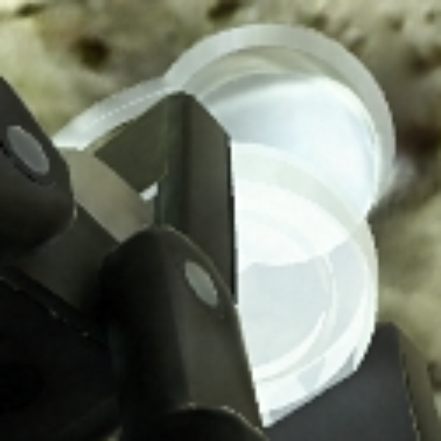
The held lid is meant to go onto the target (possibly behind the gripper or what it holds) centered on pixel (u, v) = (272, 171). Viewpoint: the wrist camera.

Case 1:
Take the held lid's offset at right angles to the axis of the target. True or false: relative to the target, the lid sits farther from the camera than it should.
True

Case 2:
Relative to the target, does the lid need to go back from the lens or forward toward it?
Forward toward the lens, 1.3 mm.

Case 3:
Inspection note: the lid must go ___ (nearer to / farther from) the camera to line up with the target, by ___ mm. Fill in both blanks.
Nearer to, 1.3 mm

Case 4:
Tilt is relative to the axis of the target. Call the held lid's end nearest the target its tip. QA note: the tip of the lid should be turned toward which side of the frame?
Left

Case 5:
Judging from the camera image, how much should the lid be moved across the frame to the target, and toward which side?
6.1 mm toward the right
